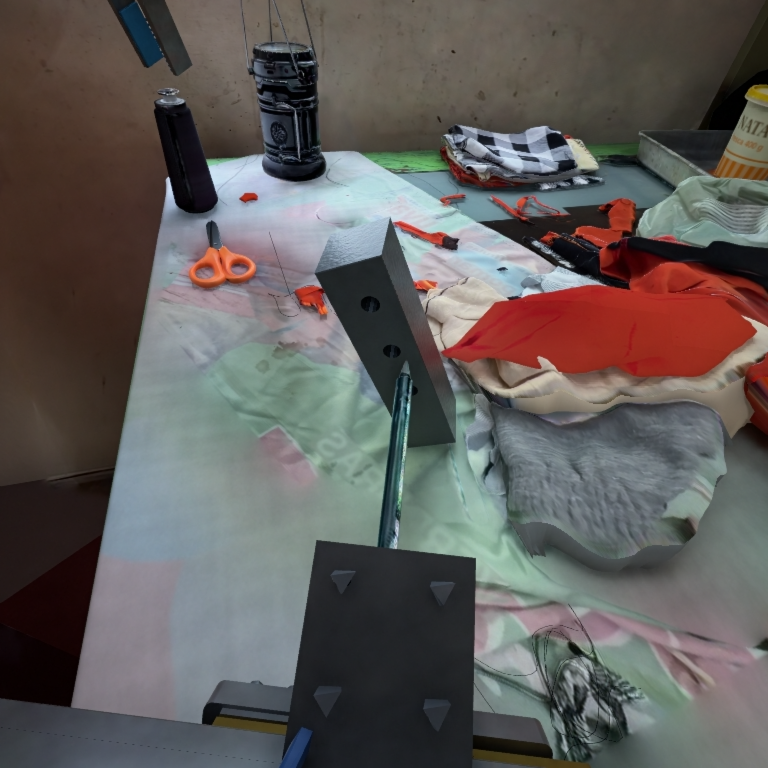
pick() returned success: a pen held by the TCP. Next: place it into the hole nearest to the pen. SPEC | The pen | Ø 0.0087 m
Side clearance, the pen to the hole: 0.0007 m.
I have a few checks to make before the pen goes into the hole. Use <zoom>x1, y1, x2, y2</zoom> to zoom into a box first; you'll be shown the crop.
<zoom>340, 290, 440, 390</zoom>
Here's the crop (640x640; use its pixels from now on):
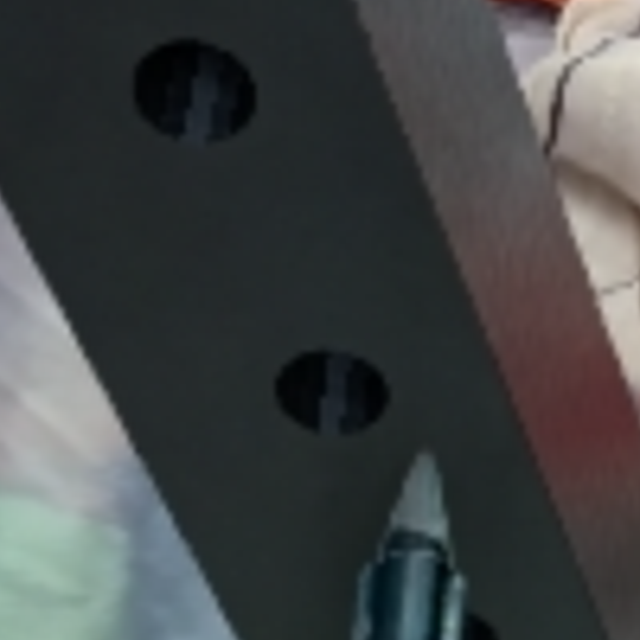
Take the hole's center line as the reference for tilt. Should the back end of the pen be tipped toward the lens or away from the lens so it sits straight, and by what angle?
Toward the lens, 8°
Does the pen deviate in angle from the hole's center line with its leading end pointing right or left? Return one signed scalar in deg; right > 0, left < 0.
-1
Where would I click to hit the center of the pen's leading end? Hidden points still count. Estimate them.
(426, 444)
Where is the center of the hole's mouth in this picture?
(331, 392)
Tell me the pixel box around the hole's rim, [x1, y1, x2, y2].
[274, 349, 388, 435]
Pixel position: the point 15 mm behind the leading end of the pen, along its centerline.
(412, 585)
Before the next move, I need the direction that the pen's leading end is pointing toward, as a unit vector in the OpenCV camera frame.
[0.11, -0.81, 0.57]
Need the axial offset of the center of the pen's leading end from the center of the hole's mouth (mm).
5.6 mm
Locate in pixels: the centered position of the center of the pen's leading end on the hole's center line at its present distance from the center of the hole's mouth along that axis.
(325, 436)
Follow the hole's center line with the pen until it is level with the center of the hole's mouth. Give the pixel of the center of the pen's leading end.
(431, 400)
